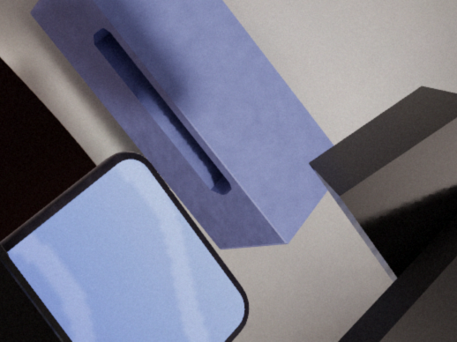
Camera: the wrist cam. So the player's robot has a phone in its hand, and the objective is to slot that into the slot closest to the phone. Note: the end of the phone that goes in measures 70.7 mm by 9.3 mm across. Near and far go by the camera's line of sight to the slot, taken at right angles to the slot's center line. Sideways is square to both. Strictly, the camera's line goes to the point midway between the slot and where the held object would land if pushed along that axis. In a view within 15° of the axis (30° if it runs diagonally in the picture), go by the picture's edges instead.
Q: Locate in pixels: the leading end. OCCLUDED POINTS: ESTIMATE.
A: (195, 225)
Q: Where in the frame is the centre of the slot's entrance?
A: (162, 114)
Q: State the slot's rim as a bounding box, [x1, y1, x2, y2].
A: [89, 24, 235, 195]
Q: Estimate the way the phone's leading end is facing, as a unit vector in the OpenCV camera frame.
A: [0.71, -0.53, 0.46]
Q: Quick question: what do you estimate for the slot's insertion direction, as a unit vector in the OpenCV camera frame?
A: [0.63, -0.56, 0.54]
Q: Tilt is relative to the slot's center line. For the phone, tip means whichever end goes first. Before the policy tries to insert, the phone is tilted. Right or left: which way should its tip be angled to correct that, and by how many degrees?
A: Left, 4.6 degrees
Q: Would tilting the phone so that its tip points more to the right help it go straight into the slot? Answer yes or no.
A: no
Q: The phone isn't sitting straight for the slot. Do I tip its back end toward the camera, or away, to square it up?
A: Toward
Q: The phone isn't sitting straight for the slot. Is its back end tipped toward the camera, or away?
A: Away
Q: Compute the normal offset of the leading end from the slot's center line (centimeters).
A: 3.48 cm
